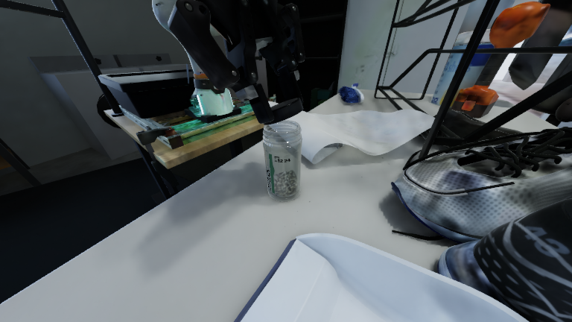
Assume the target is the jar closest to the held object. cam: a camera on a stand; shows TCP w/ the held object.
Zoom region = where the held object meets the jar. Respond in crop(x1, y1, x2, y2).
crop(240, 60, 340, 160)
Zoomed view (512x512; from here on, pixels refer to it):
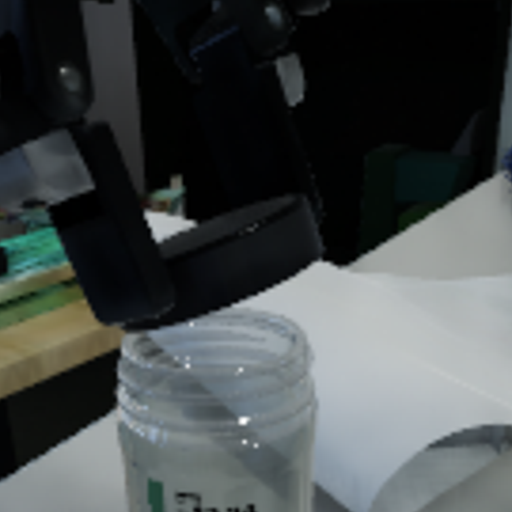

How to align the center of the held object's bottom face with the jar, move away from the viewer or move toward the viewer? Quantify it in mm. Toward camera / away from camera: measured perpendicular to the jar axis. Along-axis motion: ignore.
Can't tell exactly from this view: probably between 8.0 mm toward and 2.0 mm away. A closer look or another angle would help.

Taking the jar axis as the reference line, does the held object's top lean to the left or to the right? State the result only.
Left

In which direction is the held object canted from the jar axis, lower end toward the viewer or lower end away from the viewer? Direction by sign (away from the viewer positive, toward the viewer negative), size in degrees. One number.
-8

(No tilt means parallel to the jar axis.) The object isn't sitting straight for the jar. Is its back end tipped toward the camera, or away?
Away
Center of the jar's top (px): [214, 336]
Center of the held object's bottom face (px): [221, 289]
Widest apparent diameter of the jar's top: 187 px
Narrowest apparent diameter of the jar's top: 67 px
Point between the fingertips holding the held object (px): [221, 283]
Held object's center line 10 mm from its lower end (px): [205, 246]
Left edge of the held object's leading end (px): [121, 327]
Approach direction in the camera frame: [0.02, 0.85, 0.53]
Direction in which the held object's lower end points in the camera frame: [0.35, 0.85, 0.39]
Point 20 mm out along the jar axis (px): [210, 248]
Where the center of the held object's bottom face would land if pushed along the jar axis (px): [222, 325]
